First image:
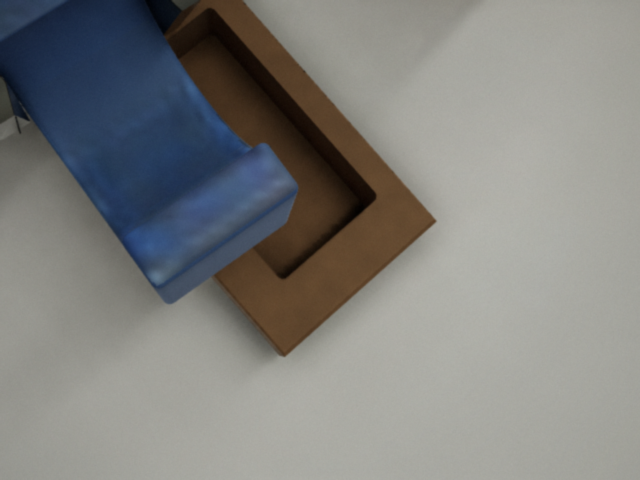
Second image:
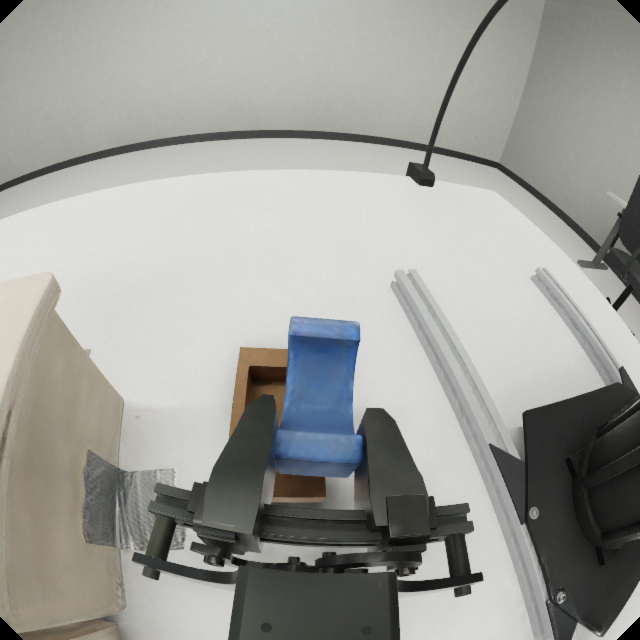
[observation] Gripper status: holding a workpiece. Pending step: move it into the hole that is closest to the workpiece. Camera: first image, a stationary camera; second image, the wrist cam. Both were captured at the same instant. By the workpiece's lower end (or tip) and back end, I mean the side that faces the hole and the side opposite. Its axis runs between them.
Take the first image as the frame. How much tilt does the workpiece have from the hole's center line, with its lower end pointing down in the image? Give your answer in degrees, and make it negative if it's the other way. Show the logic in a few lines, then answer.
Lower end at (143,146)
20 mm back along its center line: (131,113)
If it were straight, that would be at (131,119)
The difference has a component of 6.3 px up in the image
At about 5.43 px/mm, that's 6.3 / 5.43 = 1.2 mm
Its back end leans asin(1.2 / 20) = 3° that way, so its lower end points down in the image
Final answer: 3

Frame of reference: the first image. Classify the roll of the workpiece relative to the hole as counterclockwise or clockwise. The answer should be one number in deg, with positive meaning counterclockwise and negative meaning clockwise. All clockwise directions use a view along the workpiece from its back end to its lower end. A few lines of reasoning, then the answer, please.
Across its lower end, its midline runs from (81,187) to (203,106)
Matched to the hole, that would run from (85,192) to (199,101)
So it's rolled about 5° clockwise
Final answer: -5

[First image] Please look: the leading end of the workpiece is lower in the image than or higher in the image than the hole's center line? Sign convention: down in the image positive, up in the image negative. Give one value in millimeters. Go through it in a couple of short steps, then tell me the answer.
Lower end at (143,146), hole at (245,141)
Gap along the axis ≈ 25.1 mm
Pushed straight in, it lands at (154,171)
Its miss has a component of 32.2 px down in the image
Scale that way ≈ 4.16 px/mm
Offset = 32.2 / 4.16 = 7.7 mm
Final answer: 7.7
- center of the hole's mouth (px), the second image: (272,415)
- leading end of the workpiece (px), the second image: (317,411)
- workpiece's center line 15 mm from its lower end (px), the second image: (319,397)
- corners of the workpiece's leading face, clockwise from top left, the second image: (291,352), (350,357), (349,478), (277,473)
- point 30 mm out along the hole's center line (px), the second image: (270,388)
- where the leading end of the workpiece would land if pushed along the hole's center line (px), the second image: (312,430)
